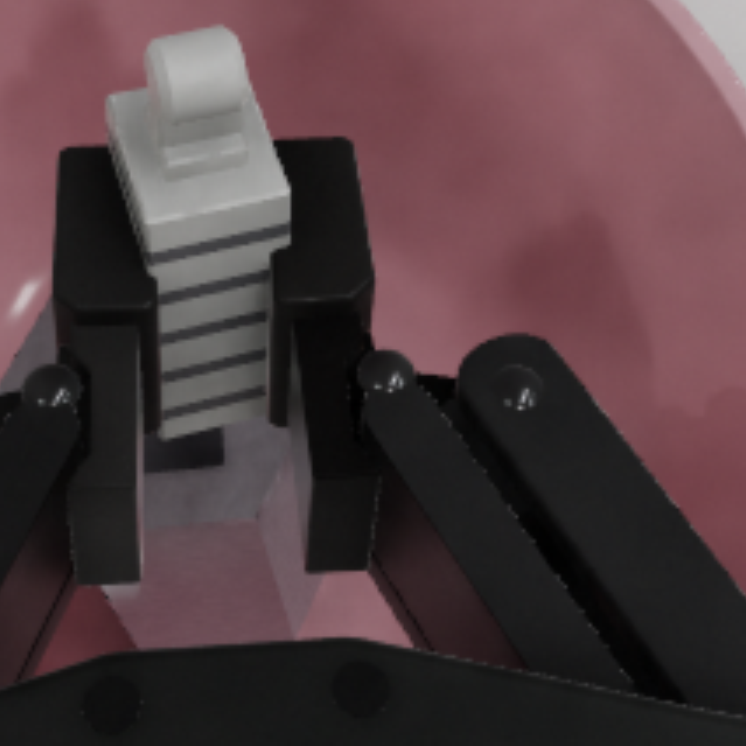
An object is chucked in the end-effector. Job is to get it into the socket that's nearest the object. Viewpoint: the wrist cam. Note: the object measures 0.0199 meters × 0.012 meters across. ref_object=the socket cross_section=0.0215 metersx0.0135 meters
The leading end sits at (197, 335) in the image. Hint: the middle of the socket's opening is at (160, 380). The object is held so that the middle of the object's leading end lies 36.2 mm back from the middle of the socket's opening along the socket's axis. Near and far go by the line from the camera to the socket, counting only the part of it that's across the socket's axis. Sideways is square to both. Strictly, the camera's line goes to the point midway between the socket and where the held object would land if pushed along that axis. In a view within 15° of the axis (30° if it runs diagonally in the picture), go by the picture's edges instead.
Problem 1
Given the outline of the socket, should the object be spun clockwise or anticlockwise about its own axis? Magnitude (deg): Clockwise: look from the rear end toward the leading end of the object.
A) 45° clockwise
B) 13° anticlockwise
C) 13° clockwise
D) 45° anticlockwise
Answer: C
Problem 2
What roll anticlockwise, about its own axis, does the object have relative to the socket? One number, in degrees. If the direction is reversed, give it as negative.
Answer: 13
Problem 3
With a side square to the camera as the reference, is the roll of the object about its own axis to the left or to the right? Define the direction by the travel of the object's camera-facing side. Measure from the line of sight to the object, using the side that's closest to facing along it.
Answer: right
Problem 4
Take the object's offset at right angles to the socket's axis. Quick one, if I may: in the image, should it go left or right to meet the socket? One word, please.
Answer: left
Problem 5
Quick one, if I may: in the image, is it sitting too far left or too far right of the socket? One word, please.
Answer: right
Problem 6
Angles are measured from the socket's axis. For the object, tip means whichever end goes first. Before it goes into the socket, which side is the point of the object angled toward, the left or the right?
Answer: It's angled toward the left.
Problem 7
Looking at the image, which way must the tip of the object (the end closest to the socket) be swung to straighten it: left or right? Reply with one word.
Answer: right
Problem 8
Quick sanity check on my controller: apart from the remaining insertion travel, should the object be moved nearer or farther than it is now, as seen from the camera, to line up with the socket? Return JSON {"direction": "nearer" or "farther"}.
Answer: {"direction": "farther"}
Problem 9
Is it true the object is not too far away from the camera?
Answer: Yes
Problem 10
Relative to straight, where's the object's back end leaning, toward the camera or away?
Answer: It's leaning away from the camera.
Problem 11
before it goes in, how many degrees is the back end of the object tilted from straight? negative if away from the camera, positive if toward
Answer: -7°
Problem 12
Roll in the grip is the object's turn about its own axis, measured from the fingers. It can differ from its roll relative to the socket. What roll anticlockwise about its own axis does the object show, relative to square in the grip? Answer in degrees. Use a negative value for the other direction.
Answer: 13
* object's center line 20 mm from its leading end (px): (196, 202)
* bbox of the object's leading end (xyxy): [110, 238, 290, 442]
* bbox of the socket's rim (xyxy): [99, 288, 224, 478]
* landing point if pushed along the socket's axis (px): (241, 473)
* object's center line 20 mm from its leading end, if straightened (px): (165, 235)
